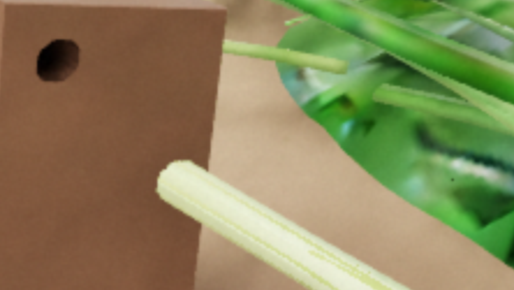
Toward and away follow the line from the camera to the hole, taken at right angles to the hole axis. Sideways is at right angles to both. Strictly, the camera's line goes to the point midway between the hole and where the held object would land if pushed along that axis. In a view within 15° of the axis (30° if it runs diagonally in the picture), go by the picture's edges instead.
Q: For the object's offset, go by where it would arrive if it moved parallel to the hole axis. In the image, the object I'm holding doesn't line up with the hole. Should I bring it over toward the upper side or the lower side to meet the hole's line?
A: upper

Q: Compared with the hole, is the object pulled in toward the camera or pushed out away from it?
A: Pushed out

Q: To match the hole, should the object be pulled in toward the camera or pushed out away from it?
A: Pulled in
